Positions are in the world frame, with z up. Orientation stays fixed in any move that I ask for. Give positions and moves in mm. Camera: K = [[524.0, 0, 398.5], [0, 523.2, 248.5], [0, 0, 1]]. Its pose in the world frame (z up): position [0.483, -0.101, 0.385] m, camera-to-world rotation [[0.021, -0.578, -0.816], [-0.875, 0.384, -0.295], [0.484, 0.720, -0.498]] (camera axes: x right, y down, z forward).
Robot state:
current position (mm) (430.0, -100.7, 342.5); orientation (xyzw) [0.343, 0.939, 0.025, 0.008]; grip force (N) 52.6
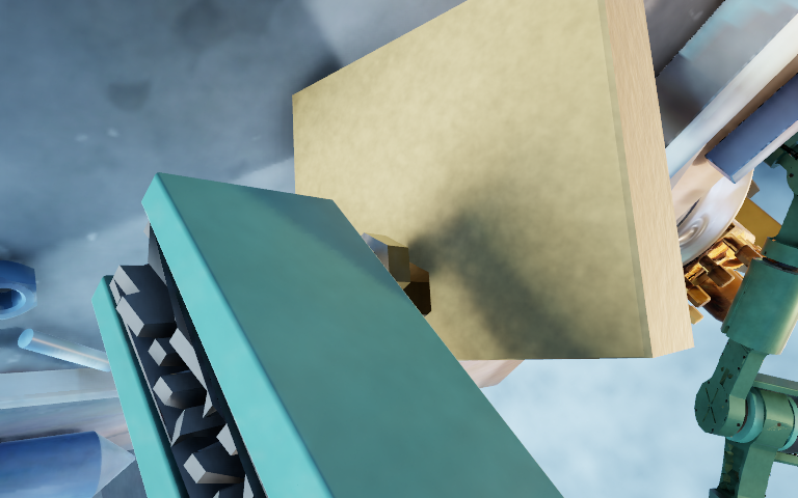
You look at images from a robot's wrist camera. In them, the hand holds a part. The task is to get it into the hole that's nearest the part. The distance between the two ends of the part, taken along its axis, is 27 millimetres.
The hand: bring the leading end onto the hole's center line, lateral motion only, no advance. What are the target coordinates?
(426.5, -97.8, 344.2)
